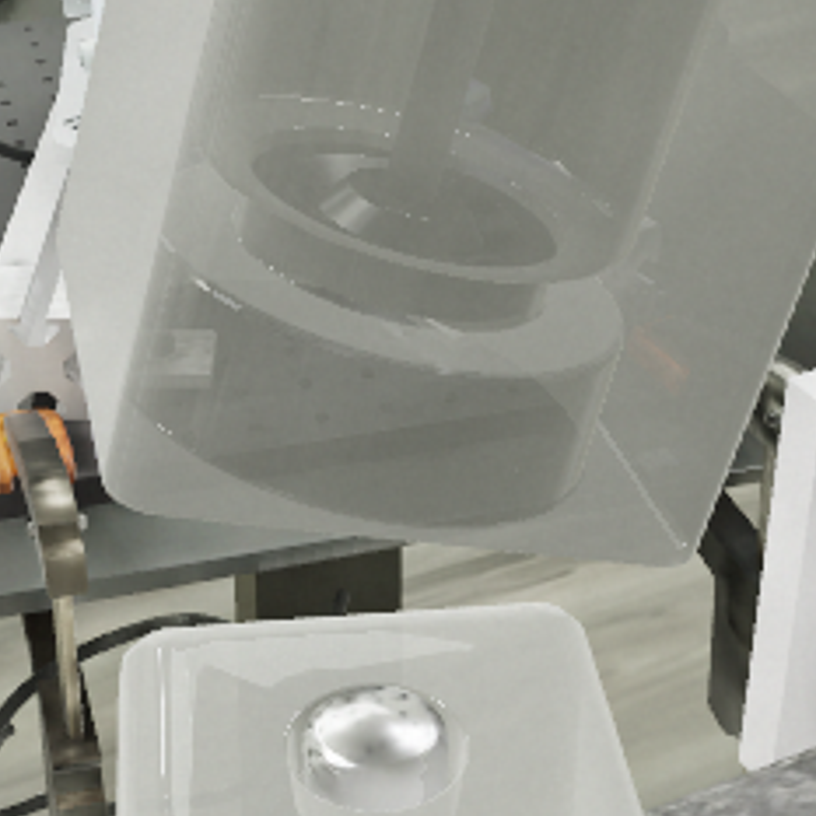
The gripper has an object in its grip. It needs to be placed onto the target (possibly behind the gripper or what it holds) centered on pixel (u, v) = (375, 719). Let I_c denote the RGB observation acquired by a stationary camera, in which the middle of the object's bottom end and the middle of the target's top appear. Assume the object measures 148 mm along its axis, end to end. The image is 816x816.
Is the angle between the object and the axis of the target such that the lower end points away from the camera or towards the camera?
Towards
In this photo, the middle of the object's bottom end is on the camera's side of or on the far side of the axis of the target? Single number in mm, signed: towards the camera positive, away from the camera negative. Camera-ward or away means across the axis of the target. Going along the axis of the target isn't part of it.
-9
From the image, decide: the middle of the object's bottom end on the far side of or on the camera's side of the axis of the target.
Far side
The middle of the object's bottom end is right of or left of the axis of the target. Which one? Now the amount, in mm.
Left, 2 mm
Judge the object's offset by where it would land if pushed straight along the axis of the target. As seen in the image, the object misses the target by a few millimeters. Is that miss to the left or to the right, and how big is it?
To the left, 2 mm
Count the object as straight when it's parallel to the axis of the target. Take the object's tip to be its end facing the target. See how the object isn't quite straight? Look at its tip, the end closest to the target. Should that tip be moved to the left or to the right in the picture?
Right
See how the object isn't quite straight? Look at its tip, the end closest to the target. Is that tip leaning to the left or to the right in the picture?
Left
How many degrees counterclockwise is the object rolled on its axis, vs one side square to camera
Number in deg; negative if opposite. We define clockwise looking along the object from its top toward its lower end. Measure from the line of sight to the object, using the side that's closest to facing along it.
20.2
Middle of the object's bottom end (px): (349, 392)
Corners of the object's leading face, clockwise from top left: (50, 234), (523, 304), (703, 578), (103, 516)
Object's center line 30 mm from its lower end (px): (448, 55)
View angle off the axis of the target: 48.1°
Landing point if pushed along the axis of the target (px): (353, 652)
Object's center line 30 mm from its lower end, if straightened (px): (344, 55)
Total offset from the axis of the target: 9 mm
